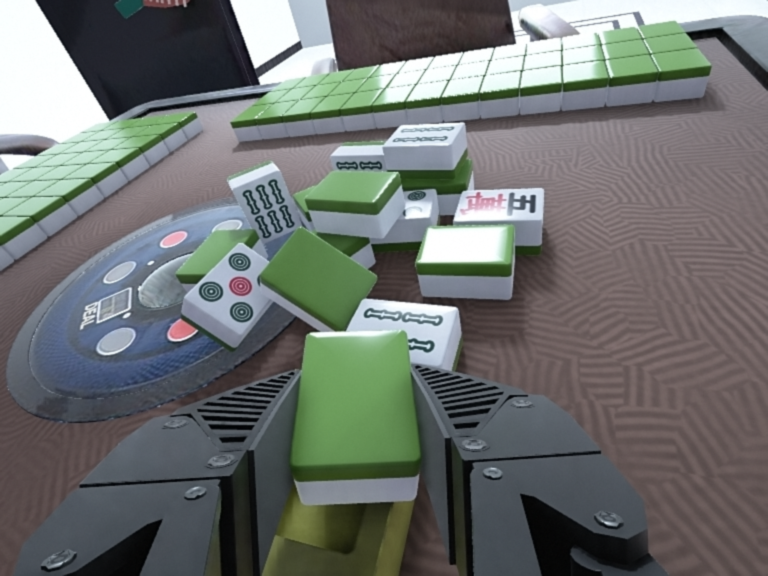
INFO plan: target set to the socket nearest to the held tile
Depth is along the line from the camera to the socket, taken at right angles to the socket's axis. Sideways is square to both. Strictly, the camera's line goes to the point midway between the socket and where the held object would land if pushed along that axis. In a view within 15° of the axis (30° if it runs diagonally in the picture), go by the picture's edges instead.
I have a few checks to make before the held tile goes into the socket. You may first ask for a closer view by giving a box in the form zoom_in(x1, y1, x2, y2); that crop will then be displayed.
zoom_in(200, 256, 520, 576)
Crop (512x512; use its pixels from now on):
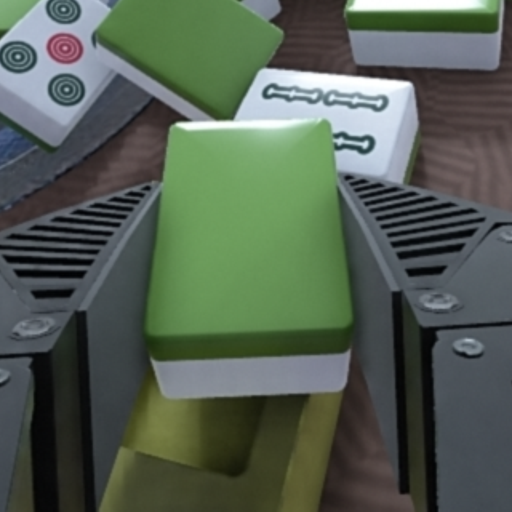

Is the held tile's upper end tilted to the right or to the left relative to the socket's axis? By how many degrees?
right, 11°

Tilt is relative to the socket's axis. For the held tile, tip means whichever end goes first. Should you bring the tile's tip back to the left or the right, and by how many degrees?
The right, 11°

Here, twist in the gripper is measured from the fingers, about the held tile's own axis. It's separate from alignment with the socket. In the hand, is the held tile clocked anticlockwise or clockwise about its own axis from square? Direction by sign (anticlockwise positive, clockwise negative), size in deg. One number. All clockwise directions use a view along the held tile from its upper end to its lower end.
-1

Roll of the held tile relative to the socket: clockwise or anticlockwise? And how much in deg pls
anticlockwise, 18°

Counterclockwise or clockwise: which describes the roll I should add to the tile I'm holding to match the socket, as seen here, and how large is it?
Clockwise, 18°.

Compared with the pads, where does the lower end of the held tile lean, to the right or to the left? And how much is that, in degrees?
0°

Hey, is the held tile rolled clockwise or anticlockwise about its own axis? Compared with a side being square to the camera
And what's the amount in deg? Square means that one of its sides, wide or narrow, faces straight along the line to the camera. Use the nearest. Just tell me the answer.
clockwise, 4°

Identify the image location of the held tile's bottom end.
[254, 279]

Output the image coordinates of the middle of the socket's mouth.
[203, 330]

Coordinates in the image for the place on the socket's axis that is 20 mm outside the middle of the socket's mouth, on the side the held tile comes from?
[174, 284]

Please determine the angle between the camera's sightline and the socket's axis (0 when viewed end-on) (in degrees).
32°

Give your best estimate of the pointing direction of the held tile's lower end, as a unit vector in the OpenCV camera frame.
[0.00, 0.76, 0.65]

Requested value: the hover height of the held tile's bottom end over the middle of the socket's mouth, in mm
7 mm

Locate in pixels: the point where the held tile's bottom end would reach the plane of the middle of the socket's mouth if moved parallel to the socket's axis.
[262, 295]
